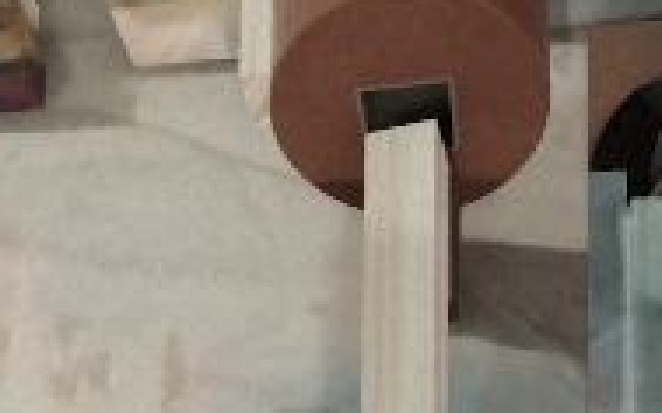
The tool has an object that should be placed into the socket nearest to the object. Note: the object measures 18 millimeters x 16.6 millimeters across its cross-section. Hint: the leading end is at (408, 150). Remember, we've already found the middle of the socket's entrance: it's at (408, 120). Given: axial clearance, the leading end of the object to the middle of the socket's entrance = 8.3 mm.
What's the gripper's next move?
Roll the object 7 deg clockwise, as seen from its tail end. Then slide it straight in.
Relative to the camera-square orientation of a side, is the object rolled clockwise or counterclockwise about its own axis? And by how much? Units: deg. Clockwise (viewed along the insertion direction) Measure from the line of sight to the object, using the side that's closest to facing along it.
Counterclockwise, 15 deg
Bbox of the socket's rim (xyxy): [359, 81, 454, 155]
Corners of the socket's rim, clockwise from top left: (359, 91), (448, 81), (454, 146), (372, 155)
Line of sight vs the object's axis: 50 deg
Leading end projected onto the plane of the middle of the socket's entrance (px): (409, 121)
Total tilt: 0 deg
